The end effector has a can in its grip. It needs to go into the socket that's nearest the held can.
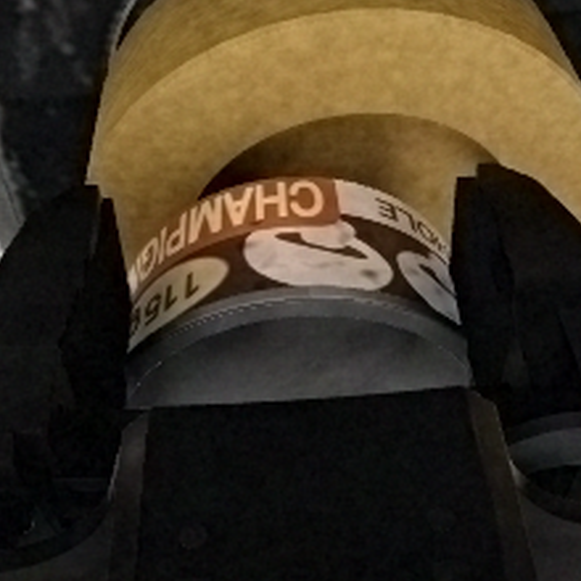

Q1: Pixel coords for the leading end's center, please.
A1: (293, 313)
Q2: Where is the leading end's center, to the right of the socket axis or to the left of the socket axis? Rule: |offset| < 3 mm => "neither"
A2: left
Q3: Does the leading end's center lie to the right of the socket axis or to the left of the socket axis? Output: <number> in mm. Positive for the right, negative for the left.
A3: -13.1
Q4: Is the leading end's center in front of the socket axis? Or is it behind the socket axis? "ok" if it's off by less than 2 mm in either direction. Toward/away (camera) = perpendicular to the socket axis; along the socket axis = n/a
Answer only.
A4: behind
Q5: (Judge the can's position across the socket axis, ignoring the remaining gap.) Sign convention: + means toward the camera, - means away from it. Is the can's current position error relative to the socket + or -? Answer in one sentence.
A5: The error is -.
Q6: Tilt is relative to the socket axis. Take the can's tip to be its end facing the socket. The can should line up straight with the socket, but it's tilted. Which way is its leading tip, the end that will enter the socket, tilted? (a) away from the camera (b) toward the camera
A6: a
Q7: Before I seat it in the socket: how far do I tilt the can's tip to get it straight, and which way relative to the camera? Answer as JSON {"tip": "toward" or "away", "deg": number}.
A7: {"tip": "toward", "deg": 7}
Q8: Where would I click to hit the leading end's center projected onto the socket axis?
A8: (361, 290)
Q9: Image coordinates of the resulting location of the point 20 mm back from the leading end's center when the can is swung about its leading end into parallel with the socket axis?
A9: (300, 402)
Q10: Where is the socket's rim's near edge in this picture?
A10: (343, 114)
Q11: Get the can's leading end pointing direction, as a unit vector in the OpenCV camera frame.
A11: [-0.02, -0.50, 0.87]
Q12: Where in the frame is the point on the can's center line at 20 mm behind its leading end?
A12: (299, 393)
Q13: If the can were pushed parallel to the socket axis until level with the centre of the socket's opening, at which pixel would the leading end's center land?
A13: (289, 268)
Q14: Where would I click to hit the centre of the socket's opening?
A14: (354, 245)
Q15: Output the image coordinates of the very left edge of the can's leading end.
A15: (128, 329)
